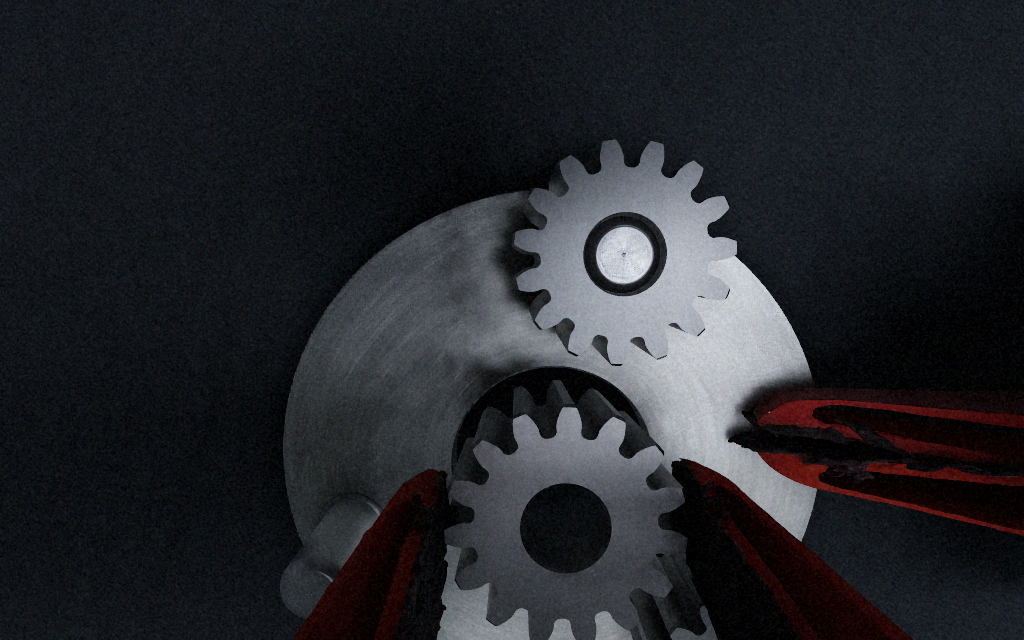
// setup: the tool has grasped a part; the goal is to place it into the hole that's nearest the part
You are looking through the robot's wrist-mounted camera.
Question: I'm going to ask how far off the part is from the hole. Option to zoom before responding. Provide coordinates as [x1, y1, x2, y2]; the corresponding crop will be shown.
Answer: [320, 180, 740, 600]
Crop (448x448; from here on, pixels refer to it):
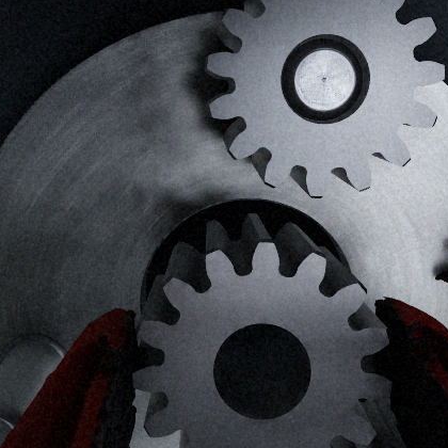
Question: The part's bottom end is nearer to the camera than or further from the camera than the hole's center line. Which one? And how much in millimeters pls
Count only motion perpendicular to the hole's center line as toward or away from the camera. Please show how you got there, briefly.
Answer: Leading end at (249, 313), hole at (247, 303)
Gap along the axis ≈ 13.3 mm
Pushed straight in, it lands at (244, 287)
Its miss has a component of 16.2 px nearer to the camera
Scale that way ≈ 4.0 px/mm
Offset = 16.2 / 4.0 = 4.0 mm
Answer: 4.0 mm nearer
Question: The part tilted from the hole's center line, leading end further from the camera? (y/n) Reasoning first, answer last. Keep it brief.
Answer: If it were straight, the part would be seen about 26° from end-on
It's seen about 21° from end-on
Its tail end leans 26 - 21 = 5° nearer to the camera, so its leading end points further from the camera
Answer: yes
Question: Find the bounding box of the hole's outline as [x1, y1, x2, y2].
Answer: [141, 200, 353, 402]
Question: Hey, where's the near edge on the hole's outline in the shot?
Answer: (227, 201)
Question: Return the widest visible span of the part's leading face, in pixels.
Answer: 200
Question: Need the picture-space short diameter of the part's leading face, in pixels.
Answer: 196
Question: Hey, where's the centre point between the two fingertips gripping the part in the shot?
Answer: (253, 347)
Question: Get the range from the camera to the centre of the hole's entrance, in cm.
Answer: 12.4 cm
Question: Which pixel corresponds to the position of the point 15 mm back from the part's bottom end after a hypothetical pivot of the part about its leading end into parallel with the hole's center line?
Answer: (256, 350)
